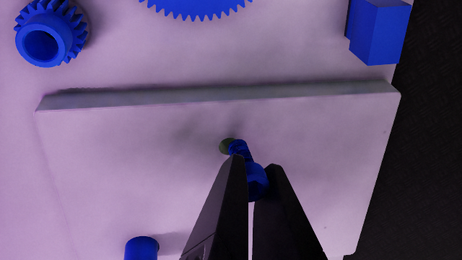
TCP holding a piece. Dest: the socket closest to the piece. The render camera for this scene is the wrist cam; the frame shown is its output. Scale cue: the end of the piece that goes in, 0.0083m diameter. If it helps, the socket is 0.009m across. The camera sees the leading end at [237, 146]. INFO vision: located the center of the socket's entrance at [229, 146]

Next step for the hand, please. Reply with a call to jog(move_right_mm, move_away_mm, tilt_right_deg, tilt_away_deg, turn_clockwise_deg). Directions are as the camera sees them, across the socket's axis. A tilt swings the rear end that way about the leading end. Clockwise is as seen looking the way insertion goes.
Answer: jog(-3.3, 2.7, -2, 2, 0)

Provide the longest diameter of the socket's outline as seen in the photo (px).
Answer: 21 px

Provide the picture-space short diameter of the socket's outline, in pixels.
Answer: 17 px

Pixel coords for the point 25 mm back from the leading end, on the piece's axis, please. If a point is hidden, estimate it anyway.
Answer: [249, 183]

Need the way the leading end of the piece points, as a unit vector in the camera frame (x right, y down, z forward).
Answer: [-0.16, -0.50, 0.85]

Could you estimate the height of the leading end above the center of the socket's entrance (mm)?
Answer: 5.1 mm

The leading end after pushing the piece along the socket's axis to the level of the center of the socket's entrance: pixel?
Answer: [235, 139]

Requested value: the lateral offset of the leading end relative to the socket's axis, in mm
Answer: 4.3 mm
